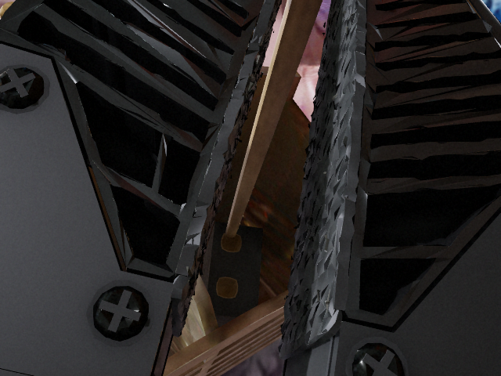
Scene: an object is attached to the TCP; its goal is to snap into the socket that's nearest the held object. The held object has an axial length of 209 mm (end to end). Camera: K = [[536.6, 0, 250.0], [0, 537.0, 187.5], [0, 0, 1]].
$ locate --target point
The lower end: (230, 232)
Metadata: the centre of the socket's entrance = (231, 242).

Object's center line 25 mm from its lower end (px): (235, 219)
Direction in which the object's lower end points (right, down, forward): [-0.11, 0.32, 0.94]
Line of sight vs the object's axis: 15°
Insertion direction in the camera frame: [-0.19, 0.47, 0.86]
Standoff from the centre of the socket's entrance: 3.4 mm
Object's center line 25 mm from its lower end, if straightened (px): (239, 210)
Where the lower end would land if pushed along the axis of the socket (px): (229, 235)
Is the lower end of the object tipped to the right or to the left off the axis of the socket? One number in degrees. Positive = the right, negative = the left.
1
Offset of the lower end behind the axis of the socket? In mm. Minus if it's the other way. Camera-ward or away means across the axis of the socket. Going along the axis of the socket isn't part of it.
3.0
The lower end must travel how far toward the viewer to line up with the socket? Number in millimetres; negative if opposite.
3.0
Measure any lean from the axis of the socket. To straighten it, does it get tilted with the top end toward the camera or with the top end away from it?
Top away
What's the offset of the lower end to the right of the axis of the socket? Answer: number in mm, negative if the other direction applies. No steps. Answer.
-2.0
